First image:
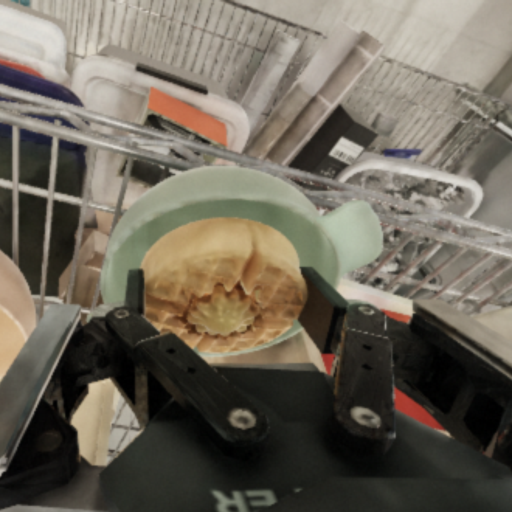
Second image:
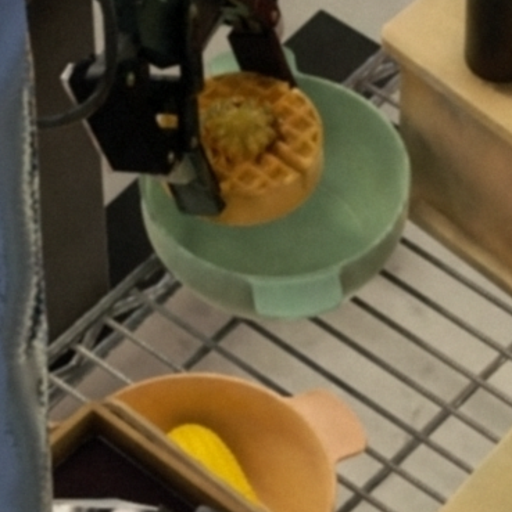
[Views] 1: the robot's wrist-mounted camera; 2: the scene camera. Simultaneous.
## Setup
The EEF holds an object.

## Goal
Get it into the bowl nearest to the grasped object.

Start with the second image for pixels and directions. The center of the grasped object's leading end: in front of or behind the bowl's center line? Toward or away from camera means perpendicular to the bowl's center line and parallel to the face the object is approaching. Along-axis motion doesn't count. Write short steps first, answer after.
The second image: leading end at (240, 164), bowl at (274, 175)
The first image: leading end at (216, 275), bowl at (216, 294)
Let g be the gap along the axis, d the offset away from the second image's camera, and s the offset to the right in the second image
s ≈ -15.0 mm
In the second image it looks 4.8 mm out along the axis: 0.64 g + 0.76 d = 4.8
In the first image it looks -8.8 mm out along the axis: 0.76 g - 0.15 d + 0.63 s = -8.8
Solving: g = 1.8 mm, d = 4.8 mm
Answer: behind

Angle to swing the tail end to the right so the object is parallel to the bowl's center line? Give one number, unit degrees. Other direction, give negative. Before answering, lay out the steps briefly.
Leading end at (240, 164)
30 mm back along its center line: (240, 119)
If it were straight, that would be at (239, 119)
The difference has a component of 0.9 px to the right
At about 2.31 px/mm, that's 0.9 / 2.31 = 0.4 mm
Its tail end leans asin(0.4 / 30) = 1° that way, so its leading end points to the left
Answer: -1
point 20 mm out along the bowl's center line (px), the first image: (220, 325)
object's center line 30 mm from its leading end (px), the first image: (223, 327)
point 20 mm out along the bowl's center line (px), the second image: (274, 145)
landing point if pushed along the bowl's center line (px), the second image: (240, 166)
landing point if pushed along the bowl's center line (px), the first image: (216, 272)
